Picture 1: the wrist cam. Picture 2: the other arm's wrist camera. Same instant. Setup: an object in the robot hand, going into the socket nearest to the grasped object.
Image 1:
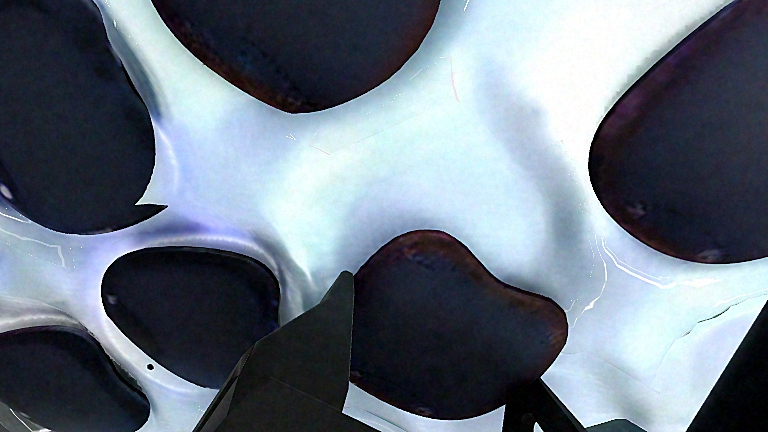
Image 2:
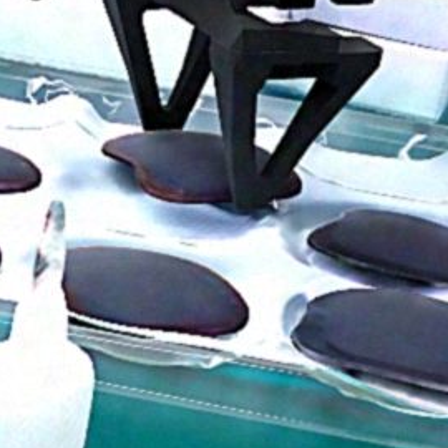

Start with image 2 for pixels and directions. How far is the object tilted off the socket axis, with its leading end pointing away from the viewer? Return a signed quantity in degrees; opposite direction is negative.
1
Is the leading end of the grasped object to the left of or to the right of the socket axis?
Right
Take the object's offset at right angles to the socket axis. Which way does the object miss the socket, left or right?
right
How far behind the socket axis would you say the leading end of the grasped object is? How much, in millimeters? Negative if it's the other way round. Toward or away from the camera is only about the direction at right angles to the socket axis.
23.5
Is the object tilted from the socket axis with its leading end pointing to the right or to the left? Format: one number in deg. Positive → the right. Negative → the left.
1
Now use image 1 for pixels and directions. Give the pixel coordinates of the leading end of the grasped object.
[438, 333]
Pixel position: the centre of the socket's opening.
[442, 264]
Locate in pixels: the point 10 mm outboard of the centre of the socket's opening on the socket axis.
[442, 283]
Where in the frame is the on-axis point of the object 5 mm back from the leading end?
[437, 343]
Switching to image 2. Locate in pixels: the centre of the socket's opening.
[165, 196]
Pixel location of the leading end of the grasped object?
[199, 171]
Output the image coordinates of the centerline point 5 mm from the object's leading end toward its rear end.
[201, 160]
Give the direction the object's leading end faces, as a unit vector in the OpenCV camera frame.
[-0.08, 0.87, 0.48]
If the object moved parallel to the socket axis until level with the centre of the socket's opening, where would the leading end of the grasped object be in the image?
[197, 182]
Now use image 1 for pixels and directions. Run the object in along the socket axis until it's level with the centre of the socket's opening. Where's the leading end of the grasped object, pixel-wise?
[438, 322]
